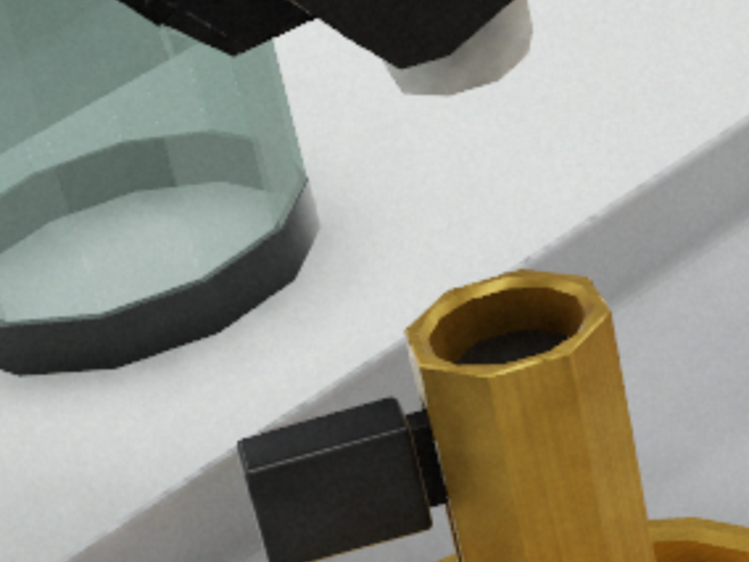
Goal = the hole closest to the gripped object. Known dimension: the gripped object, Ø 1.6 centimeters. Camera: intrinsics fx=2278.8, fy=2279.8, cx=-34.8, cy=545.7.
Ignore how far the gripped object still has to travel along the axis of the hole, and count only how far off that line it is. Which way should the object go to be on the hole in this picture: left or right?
left
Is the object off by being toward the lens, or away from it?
Toward the lens, 2.1 mm.
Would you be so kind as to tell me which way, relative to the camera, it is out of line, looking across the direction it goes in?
Toward the camera
